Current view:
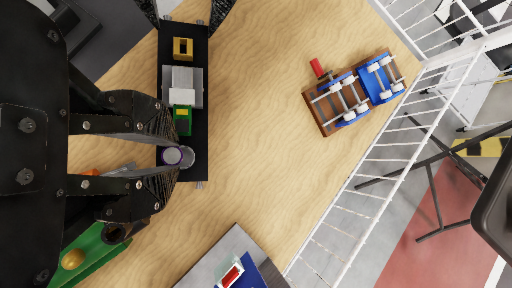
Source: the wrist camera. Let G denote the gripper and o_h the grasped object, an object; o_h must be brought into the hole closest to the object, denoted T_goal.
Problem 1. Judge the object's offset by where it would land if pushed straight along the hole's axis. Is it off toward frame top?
Yes
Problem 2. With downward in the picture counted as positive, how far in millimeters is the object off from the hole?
-1.4 mm
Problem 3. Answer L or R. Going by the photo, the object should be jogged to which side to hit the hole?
R
